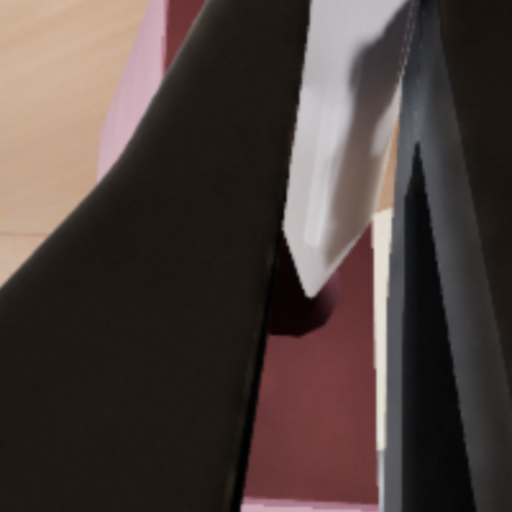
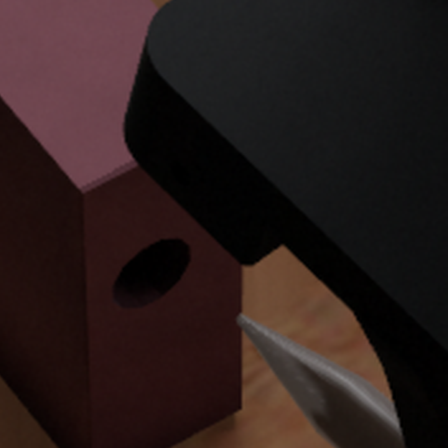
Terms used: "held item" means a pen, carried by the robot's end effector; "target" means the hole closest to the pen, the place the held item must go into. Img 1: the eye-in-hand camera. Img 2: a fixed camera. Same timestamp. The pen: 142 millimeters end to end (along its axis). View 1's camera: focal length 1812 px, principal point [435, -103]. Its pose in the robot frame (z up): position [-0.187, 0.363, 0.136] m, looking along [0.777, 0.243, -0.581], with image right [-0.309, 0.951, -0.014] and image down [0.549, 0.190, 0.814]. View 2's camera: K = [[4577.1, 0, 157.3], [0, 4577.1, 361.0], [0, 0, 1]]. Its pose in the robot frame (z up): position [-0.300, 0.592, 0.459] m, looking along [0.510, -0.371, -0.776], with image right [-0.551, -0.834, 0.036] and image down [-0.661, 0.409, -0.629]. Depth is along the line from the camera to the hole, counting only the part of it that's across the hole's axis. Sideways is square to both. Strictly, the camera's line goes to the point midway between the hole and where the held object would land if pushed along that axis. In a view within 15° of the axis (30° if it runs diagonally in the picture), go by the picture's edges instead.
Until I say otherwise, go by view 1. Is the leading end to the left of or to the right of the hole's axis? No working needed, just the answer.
left

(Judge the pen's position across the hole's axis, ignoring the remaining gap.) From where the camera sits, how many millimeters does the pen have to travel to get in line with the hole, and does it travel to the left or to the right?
1 mm, to the right

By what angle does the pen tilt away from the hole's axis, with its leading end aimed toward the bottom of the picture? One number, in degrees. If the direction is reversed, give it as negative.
+4

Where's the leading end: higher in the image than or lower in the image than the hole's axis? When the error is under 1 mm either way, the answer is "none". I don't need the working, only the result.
lower
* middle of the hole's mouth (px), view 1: [285, 283]
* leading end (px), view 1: [310, 292]
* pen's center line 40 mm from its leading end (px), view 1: [356, 23]
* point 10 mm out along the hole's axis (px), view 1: [313, 240]
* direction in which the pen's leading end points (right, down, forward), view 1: [-0.13, 0.62, 0.77]
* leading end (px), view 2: [238, 317]
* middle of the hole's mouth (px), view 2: [151, 273]
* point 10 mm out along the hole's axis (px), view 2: [201, 332]
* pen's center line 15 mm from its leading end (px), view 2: [335, 401]
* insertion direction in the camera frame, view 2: [-0.55, -0.66, 0.51]
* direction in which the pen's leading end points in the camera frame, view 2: [-0.69, -0.61, 0.39]
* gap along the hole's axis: 15 mm
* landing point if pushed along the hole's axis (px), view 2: [162, 227]
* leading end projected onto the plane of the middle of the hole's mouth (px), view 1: [268, 355]

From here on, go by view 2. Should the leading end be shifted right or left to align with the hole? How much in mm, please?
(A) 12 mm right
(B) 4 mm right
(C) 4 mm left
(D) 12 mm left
C

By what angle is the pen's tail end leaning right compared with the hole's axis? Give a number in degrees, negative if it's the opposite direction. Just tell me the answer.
+8

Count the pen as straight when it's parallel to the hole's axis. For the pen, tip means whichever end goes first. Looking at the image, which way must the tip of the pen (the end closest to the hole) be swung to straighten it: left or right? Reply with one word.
right

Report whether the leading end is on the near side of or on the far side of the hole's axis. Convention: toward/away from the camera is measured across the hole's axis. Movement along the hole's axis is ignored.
near side

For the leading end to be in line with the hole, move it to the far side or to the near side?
far side
